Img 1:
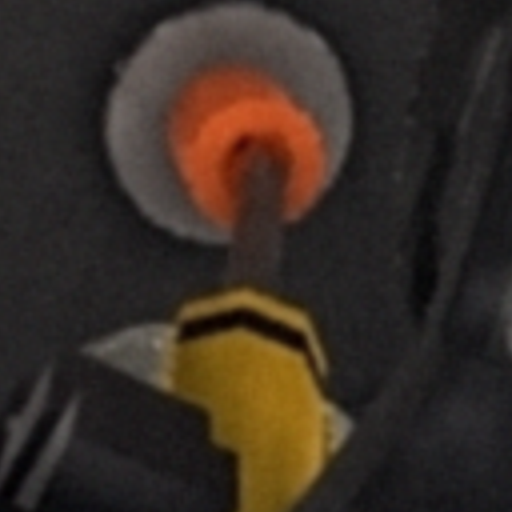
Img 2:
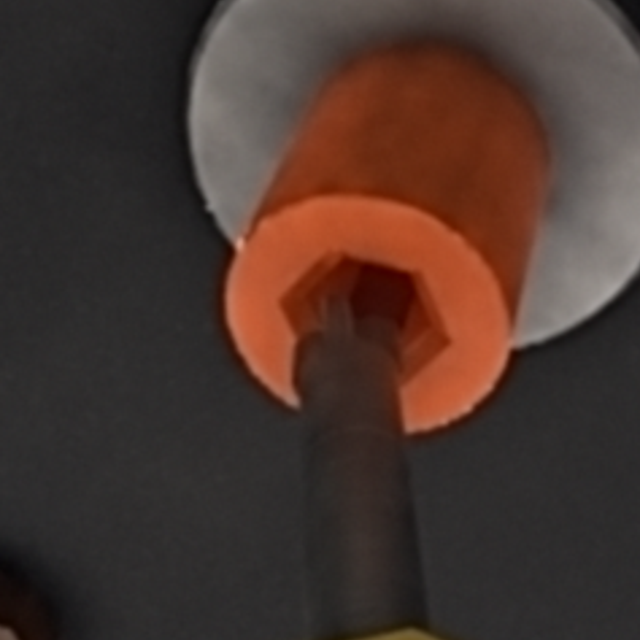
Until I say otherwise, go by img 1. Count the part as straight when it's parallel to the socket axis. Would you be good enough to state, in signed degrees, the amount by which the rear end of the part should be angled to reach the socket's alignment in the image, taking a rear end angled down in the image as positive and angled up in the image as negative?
-11.3°

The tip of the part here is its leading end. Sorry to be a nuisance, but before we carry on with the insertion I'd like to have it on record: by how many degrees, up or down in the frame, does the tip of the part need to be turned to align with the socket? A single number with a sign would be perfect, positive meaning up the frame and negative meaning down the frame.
-11.3°

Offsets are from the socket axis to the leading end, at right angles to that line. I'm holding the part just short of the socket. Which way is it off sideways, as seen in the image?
Right.

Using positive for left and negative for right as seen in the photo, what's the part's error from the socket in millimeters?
-1.5 mm

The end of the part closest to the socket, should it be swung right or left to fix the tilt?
It should be swung left.
